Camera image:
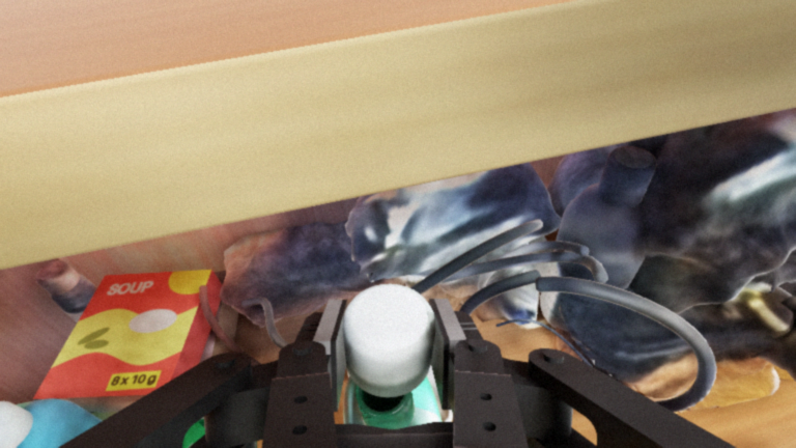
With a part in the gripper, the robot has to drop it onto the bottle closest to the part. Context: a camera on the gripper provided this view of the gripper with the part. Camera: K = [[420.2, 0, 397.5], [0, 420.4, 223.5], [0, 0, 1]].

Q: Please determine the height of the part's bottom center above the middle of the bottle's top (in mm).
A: 22.9 mm
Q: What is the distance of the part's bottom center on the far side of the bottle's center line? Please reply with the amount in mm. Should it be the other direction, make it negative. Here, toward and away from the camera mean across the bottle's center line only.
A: 0.9
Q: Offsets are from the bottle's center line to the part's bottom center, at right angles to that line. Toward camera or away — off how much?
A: 0.9 mm away from the camera.
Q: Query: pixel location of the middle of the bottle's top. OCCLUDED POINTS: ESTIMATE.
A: (382, 388)
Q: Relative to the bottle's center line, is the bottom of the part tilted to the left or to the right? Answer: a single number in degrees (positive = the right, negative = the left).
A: -7
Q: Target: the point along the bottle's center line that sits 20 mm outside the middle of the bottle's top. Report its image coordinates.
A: (377, 365)
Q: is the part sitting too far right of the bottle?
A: yes
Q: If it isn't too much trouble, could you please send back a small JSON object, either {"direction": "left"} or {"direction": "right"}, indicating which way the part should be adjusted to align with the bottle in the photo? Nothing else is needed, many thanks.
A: {"direction": "left"}
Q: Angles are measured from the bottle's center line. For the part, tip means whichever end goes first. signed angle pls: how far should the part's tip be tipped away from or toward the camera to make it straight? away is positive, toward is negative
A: +2°
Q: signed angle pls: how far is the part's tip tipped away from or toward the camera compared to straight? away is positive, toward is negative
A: -2°
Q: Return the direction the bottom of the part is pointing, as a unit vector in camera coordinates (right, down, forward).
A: [-0.03, 0.75, 0.66]
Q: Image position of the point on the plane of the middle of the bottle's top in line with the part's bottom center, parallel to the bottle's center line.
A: (394, 383)
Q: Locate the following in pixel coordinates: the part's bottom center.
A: (388, 355)
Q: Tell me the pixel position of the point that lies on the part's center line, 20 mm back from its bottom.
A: (389, 323)
